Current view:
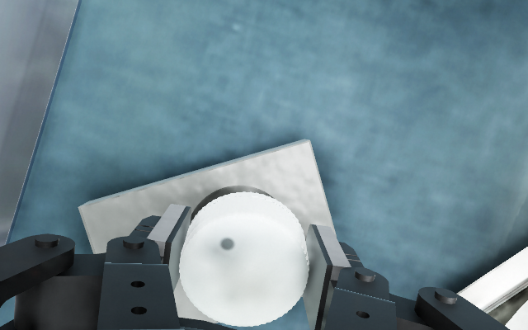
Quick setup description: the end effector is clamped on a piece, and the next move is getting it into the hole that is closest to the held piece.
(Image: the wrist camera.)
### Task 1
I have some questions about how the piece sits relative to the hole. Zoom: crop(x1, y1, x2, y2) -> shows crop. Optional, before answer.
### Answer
crop(160, 110, 380, 330)
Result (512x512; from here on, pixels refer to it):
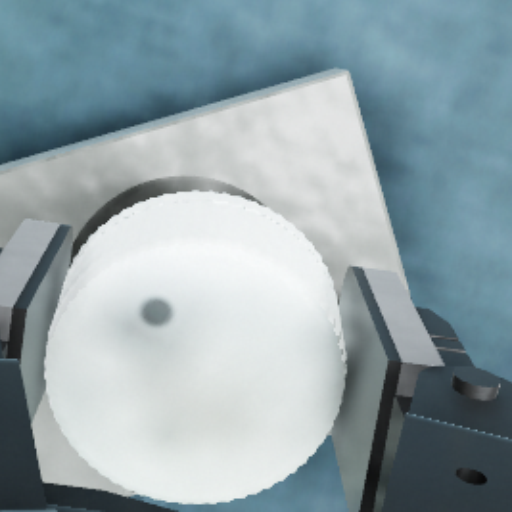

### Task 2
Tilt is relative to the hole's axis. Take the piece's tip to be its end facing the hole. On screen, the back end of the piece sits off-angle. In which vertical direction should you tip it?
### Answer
Up

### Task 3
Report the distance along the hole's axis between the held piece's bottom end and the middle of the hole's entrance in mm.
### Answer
Hard to tell when looking along the axis: roughly 11 to 30 mm. A look from the side would help.
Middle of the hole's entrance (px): (184, 297)
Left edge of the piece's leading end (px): (60, 315)
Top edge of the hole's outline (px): (183, 175)
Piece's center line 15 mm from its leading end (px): (195, 370)
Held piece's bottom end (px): (199, 317)
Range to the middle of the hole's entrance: 18.5 cm
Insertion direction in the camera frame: [-0.07, -0.08, 0.99]

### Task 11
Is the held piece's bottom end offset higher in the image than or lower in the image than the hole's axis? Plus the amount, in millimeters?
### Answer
Higher, 2.7 mm

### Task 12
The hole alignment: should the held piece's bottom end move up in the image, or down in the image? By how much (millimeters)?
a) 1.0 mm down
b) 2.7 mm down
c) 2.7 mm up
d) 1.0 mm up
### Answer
b
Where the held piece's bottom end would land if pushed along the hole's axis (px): (194, 281)

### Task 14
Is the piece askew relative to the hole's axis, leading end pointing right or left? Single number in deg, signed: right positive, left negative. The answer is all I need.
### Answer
4

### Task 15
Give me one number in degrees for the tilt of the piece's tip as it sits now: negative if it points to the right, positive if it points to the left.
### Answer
-4°
